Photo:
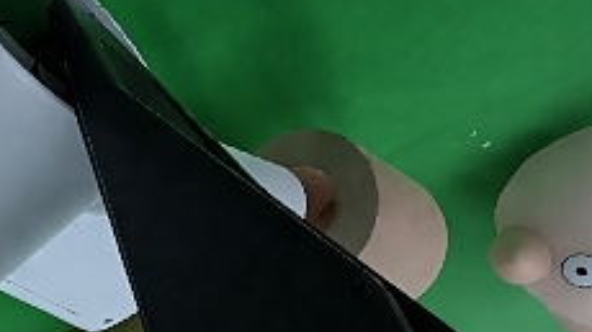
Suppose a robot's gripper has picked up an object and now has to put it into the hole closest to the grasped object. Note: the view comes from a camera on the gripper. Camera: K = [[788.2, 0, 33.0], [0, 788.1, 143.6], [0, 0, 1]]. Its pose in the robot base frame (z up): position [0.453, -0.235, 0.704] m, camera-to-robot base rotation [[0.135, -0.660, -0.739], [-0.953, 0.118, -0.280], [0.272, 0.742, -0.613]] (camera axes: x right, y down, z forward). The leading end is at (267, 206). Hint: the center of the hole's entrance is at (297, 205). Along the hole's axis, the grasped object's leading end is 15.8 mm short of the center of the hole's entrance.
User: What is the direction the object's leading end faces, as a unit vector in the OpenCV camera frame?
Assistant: [0.63, 0.18, 0.75]
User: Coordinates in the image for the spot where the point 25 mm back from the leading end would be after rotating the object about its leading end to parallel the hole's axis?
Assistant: (220, 185)
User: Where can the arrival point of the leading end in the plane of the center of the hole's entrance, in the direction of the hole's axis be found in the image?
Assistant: (293, 217)
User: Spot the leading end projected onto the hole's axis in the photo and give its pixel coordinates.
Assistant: (271, 193)
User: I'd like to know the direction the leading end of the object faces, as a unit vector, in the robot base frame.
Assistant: [-0.59, -0.79, -0.15]
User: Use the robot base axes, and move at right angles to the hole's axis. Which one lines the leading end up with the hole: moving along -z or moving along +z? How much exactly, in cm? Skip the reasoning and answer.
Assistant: -z, 0.2 cm
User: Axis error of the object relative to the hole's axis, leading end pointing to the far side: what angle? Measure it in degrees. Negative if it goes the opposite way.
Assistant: +9
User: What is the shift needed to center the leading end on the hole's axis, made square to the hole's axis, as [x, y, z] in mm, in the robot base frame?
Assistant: [2.5, -1.7, -2.3]
